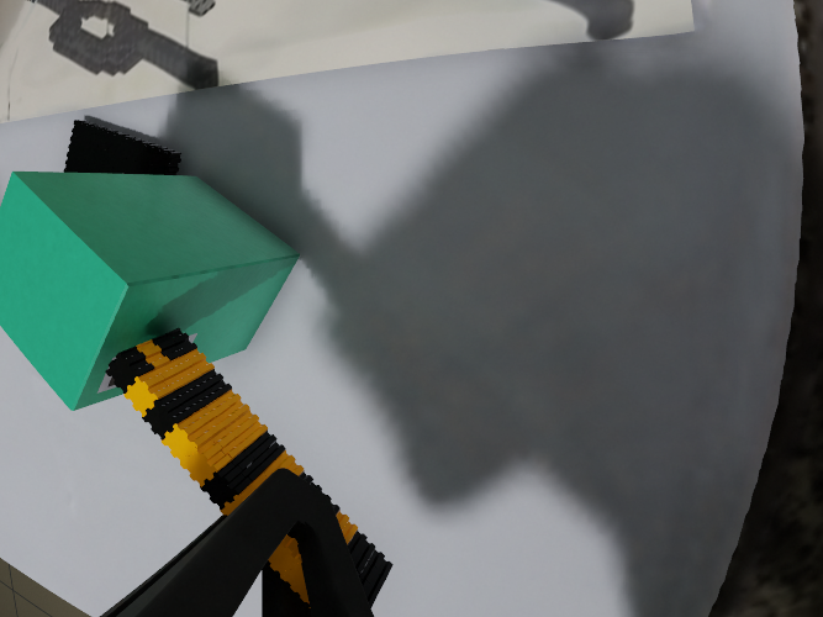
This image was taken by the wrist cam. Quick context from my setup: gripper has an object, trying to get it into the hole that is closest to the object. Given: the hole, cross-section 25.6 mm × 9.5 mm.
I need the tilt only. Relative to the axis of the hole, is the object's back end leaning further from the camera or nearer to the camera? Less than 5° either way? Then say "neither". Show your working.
If it were straight, the object would be seen about 64° from end-on
It's seen about 77° from end-on
Its back end leans 77 - 64 = 13° further from the camera, so its leading end points nearer to the camera
Answer: further
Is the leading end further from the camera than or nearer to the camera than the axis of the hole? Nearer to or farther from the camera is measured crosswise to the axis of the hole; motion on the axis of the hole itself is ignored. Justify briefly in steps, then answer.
Leading end at (143, 347), hole at (149, 361)
Gap along the axis ≈ 2.3 mm
Pushed straight in, it lands at (136, 340)
Its miss has a component of 24.2 px nearer to the camera
Scale that way ≈ 1.8 px/mm
Offset = 24.2 / 1.8 = 13.4 mm
Answer: nearer
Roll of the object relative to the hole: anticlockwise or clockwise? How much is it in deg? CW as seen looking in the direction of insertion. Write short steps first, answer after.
Across its leading end, its midline runs from (135, 356) to (151, 338)
Matched to the hole, that would run from (135, 356) to (150, 338)
So it's rolled about 1° clockwise
Answer: 1° clockwise
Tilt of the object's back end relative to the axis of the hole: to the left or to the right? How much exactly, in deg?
6° left
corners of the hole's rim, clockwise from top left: (120, 358), (189, 338), (175, 364), (106, 387)
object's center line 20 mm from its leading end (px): (199, 415)
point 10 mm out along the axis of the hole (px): (176, 388)
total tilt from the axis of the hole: 14°
